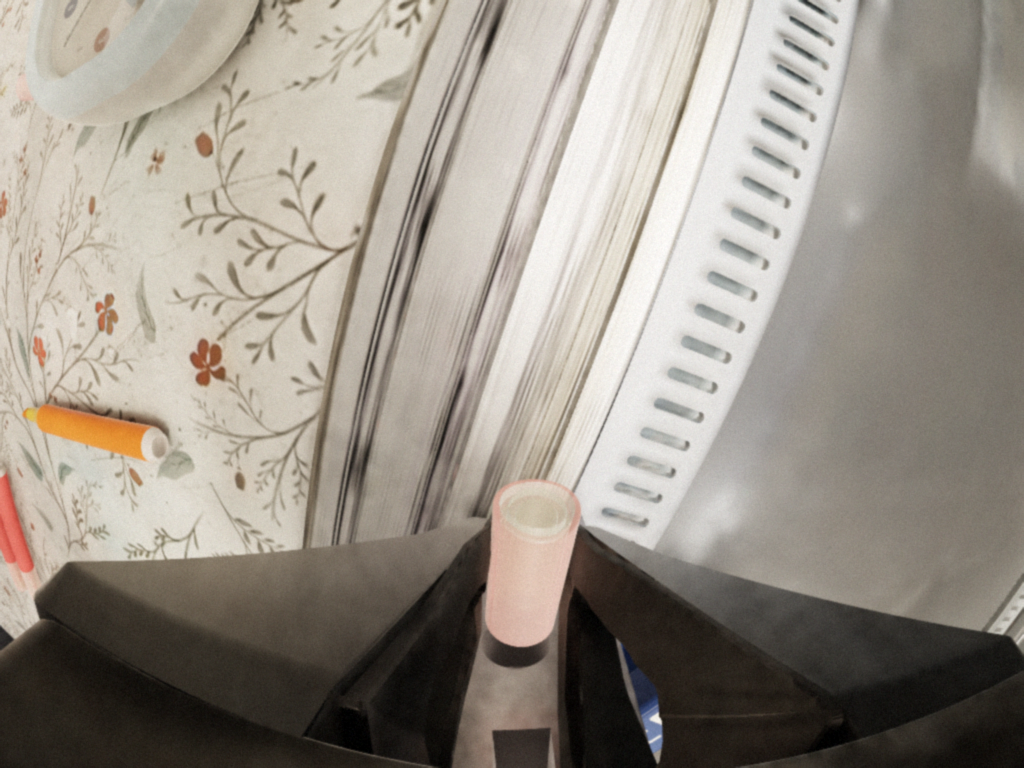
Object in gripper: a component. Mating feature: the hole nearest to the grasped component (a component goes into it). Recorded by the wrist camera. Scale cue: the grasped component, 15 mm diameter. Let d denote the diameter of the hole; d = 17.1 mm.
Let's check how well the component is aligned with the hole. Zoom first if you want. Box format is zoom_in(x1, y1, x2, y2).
zoom_in(360, 358, 770, 768)
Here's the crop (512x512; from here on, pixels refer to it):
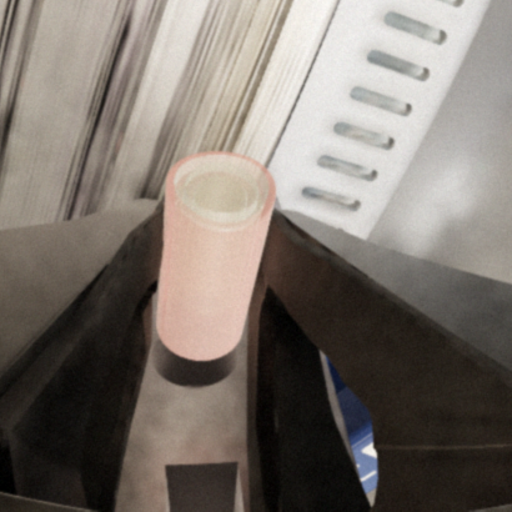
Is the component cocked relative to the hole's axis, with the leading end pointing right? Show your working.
Leading end at [199, 324]
30 mm back along its center line: [218, 211]
If it were straight, that would be at [197, 181]
The difference has a component of 19.2 px right
At about 7.08 px/mm, that's 19.2 / 7.08 = 2.7 mm
Its tail end leans asin(2.7 / 30) = 5° that way, so its leading end points left
Answer: no
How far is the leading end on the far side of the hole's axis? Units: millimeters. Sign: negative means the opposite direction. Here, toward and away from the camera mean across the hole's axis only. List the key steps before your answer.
Leading end at [199, 324], hole at [194, 354]
Gap along the axis ≈ 15.8 mm
Pushed straight in, it lands at [200, 379]
Its miss has a component of 24.4 px to the near side
Scale that way ≈ 3.78 px/mm
Offset = 24.4 / 3.78 = 6.5 mm
Answer: -6.5
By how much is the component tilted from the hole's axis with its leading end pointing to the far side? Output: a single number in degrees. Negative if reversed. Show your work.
Leading end at [199, 324]
30 mm back along its center line: [218, 211]
If it were straight, that would be at [197, 181]
The difference has a component of 25.4 px to the near side
At about 3.88 px/mm, that's 25.4 / 3.88 = 6.5 mm
Its tail end leans asin(6.5 / 30) = 13° that way, so its leading end points to the far side
Answer: 13
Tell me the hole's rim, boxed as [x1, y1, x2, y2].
[151, 325, 238, 387]
